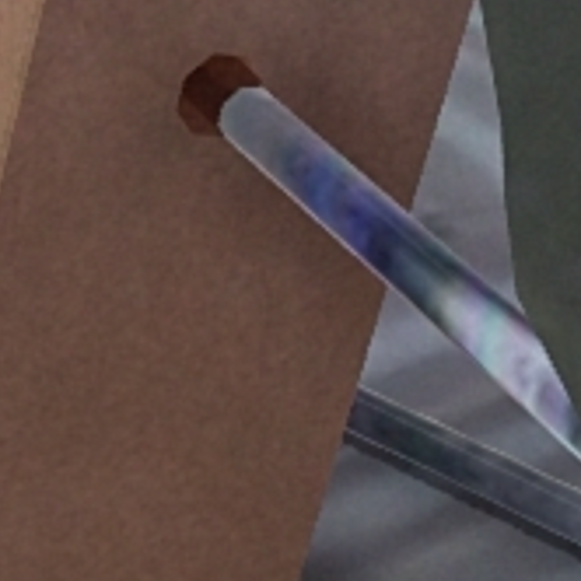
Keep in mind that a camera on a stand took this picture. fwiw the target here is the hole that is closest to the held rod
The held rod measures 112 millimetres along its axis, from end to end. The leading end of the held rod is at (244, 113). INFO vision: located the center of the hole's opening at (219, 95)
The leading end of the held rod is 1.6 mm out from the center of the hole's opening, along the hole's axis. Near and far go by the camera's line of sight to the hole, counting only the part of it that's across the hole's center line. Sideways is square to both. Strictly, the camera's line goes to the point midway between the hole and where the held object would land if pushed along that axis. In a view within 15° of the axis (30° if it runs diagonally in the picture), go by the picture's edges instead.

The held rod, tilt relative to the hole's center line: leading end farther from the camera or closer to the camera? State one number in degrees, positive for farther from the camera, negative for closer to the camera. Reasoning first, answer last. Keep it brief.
If it were straight, the held rod would be seen about 39° from end-on
It's seen about 44° from end-on
Its back end leans 44 - 39 = 5° farther from the camera, so its leading end points closer to the camera
Answer: -5
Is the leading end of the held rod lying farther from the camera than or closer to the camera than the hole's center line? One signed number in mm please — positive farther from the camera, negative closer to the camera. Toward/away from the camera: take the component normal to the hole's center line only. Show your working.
Leading end at (244, 113), hole at (219, 95)
Gap along the axis ≈ 1.6 mm
Pushed straight in, it lands at (235, 104)
Its miss has a component of 17.8 px farther from the camera
Scale that way ≈ 10.3 px/mm
Offset = 17.8 / 10.3 = 1.7 mm
Answer: 1.7
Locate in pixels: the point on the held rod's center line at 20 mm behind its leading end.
(394, 245)
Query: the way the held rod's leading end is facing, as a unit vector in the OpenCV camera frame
[-0.50, -0.44, 0.75]
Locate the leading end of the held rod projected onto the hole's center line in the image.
(228, 104)
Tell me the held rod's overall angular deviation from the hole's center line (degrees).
6
